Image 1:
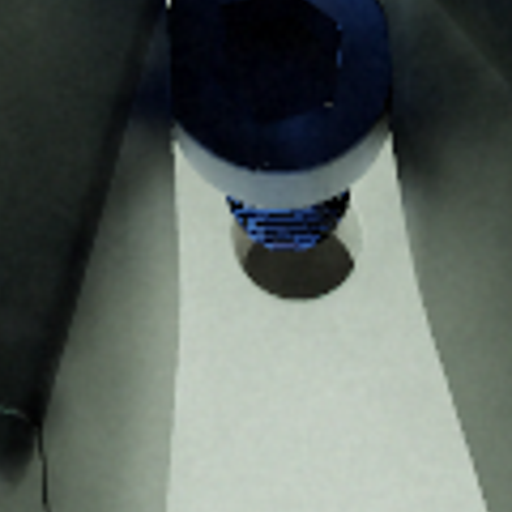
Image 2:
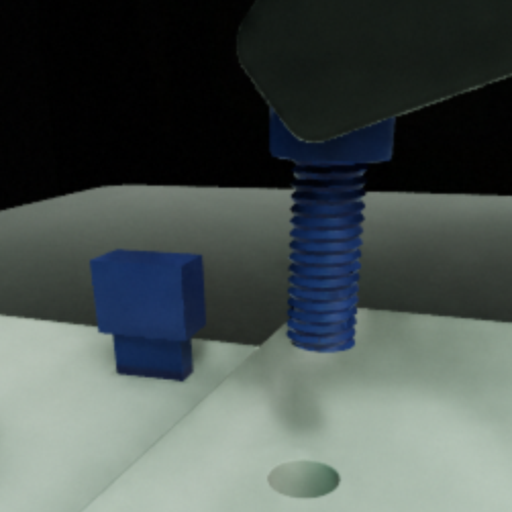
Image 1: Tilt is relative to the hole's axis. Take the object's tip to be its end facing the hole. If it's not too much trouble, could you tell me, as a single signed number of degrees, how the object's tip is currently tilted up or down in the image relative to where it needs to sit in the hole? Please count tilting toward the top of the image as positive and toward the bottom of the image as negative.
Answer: +1.6°
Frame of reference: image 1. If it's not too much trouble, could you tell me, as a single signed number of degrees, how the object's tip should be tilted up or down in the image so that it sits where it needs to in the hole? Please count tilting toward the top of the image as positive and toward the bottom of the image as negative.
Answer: -1.6°
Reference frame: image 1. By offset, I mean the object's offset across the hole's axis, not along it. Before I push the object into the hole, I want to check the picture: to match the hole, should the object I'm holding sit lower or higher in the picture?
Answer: higher
